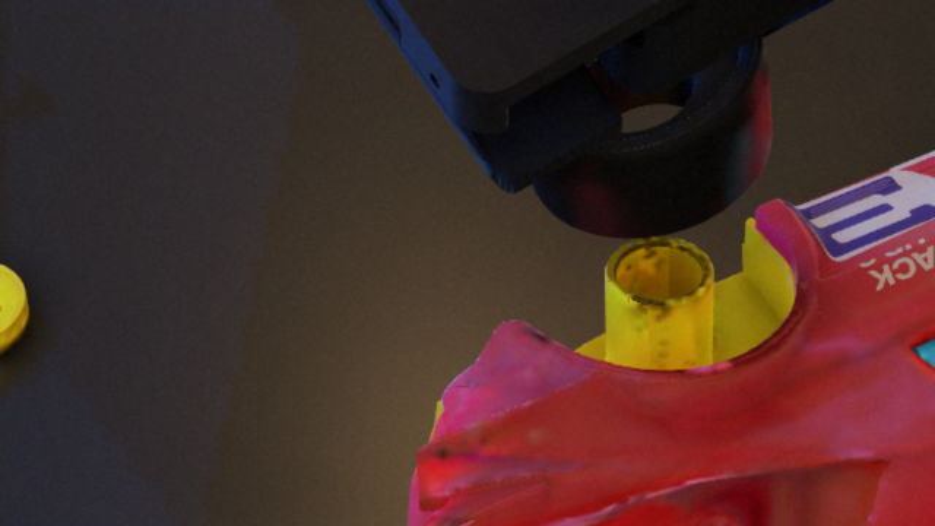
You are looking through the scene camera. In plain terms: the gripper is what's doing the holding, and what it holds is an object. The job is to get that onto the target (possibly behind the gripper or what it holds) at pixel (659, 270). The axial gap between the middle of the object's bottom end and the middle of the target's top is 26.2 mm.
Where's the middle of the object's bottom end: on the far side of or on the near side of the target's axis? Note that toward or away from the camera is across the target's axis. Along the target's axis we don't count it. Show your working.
Bottom at [650, 148], target at [659, 270]
Gap along the axis ≈ 26.2 mm
Pushed straight on, it lands at [650, 260]
Its miss has a component of 9.9 px to the far side
Scale that way ≈ 3.5 px/mm
Offset = 9.9 / 3.5 = 2.8 mm
So: far side
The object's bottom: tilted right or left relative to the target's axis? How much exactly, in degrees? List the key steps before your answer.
Bottom at [650, 148]
10 mm back along its center line: [639, 109]
If it were straight, that would be at [650, 103]
The difference has a component of 10.3 px left
At about 5.68 px/mm, that's 10.3 / 5.68 = 1.8 mm
Its top leans asin(1.8 / 10) = 10° that way, so its bottom points right
So: 10° right
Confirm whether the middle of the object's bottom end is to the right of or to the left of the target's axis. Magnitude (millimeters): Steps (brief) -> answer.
Bottom at [650, 148], target at [659, 270]
Gap along the axis ≈ 26.2 mm
Pushed straight on, it lands at [650, 260]
Its miss has a component of 9.0 px left
Scale that way ≈ 5.41 px/mm
Offset = 9.0 / 5.41 = 1.7 mm
So: 1.7 mm left
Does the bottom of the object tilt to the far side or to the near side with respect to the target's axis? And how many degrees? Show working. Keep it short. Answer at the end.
Bottom at [650, 148]
10 mm back along its center line: [639, 109]
If it were straight, that would be at [650, 103]
The difference has a component of 4.4 px to the near side
At about 3.41 px/mm, that's 4.4 / 3.41 = 1.3 mm
Its top leans asin(1.3 / 10) = 7° that way, so its bottom points to the far side
So: 7° to the far side
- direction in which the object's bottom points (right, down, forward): [0.23, 0.66, 0.72]
